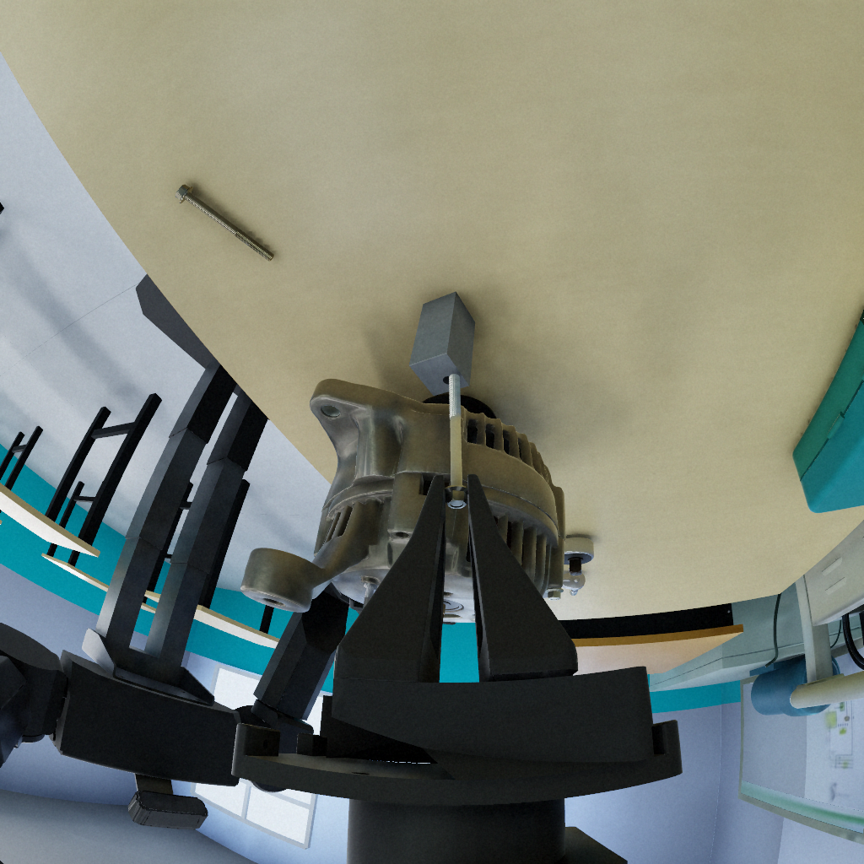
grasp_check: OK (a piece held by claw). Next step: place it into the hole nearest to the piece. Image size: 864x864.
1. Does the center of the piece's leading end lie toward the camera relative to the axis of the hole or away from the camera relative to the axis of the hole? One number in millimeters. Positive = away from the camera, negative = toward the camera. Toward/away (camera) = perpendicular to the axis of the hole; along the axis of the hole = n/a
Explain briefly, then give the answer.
Leading end at (454, 376), hole at (448, 380)
Gap along the axis ≈ 2.2 mm
Pushed straight in, it lands at (454, 373)
Its miss has a component of 8.2 px toward the camera
Scale that way ≈ 1.5 px/mm
Offset = 8.2 / 1.5 = 5.5 mm
Final answer: -5.5
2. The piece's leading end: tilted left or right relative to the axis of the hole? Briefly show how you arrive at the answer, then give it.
Leading end at (454, 376)
50 mm back along its center line: (456, 472)
If it were straight, that would be at (442, 472)
The difference has a component of 13.9 px right
At about 2.64 px/mm, that's 13.9 / 2.64 = 5.3 mm
Its rear end leans asin(5.3 / 50) = 6° that way, so its leading end points left
Final answer: Left
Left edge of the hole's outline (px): (442, 379)
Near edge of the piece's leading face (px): (454, 372)
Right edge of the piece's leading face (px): (459, 376)
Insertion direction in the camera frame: [0.12, -0.80, 0.59]
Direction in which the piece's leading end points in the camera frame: [0.02, -0.80, 0.60]
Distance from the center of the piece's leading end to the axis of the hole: 5.9 mm
